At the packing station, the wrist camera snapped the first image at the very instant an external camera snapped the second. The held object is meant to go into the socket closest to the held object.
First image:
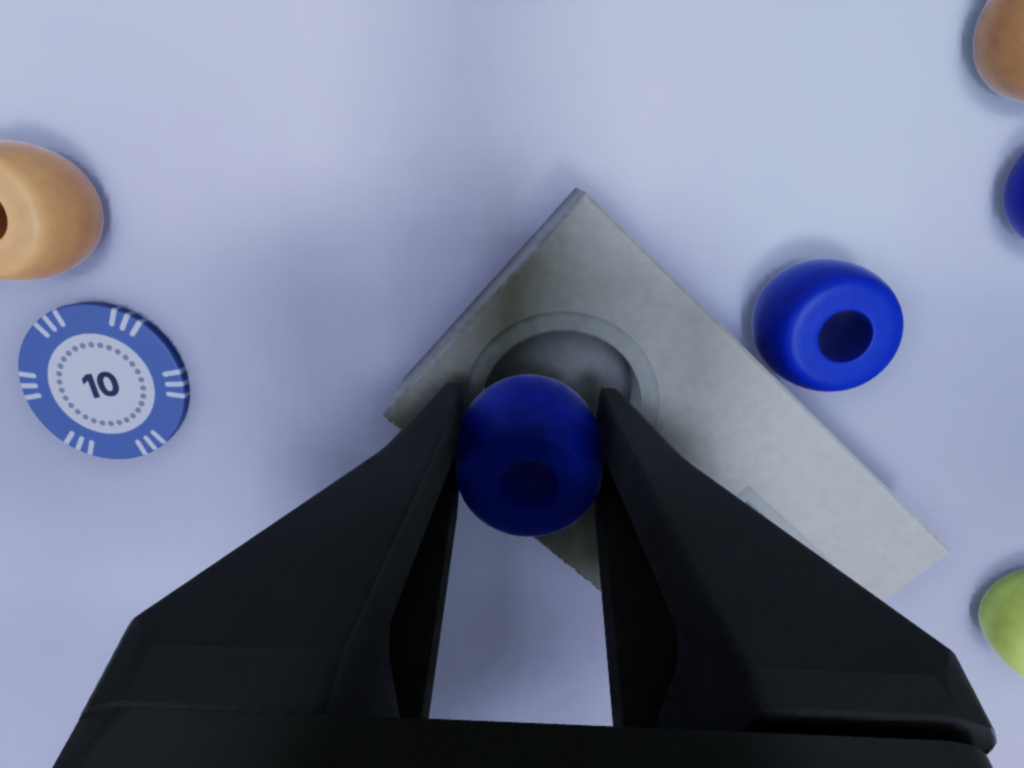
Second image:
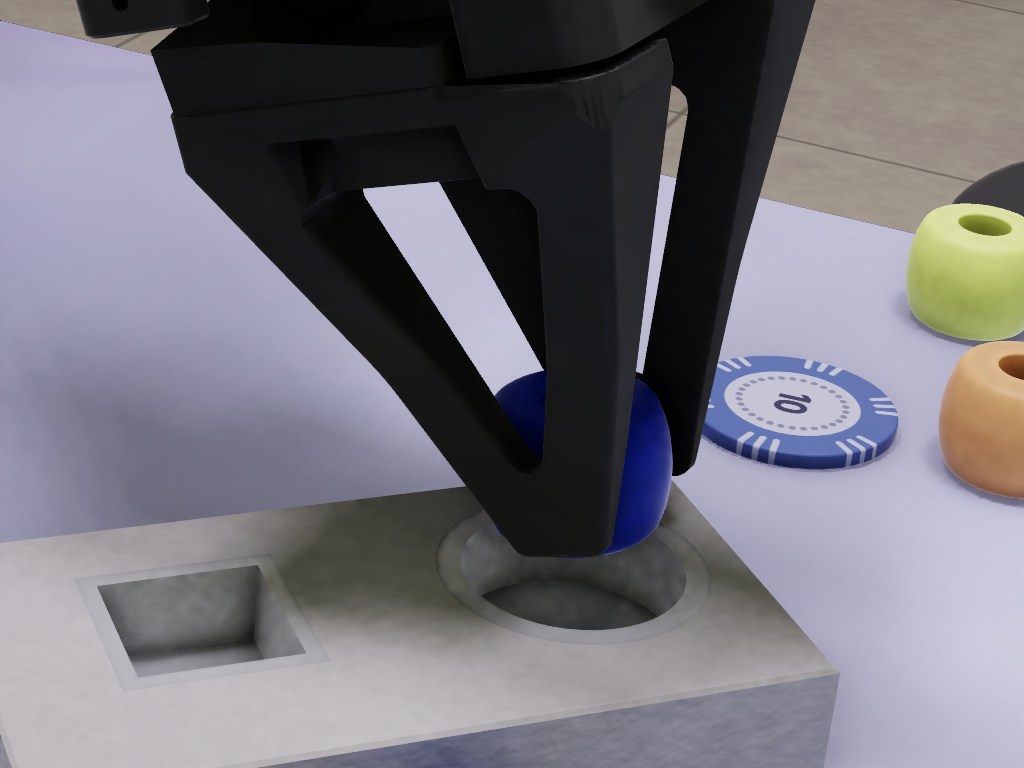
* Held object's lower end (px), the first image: (528, 425)
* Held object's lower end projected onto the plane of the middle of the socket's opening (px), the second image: (575, 542)
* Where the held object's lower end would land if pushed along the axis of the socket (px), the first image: (528, 419)
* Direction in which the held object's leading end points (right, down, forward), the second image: [0.04, 0.92, 0.39]
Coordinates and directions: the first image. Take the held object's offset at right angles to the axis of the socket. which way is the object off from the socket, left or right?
left
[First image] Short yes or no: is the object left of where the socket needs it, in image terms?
Yes
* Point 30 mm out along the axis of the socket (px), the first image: (572, 473)
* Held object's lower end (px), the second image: (577, 525)
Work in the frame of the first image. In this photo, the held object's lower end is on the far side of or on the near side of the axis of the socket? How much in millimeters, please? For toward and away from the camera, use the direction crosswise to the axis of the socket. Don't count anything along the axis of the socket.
Far side, 2.0 mm
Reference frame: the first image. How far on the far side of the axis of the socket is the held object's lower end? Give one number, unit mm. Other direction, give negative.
2.0
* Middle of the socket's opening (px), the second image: (573, 567)
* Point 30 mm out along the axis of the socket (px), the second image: (594, 387)
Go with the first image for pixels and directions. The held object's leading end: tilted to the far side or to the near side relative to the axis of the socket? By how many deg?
Near side, 8°
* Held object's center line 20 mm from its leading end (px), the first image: (528, 482)
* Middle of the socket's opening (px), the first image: (561, 407)
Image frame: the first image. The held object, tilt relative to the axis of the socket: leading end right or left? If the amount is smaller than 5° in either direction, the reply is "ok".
ok
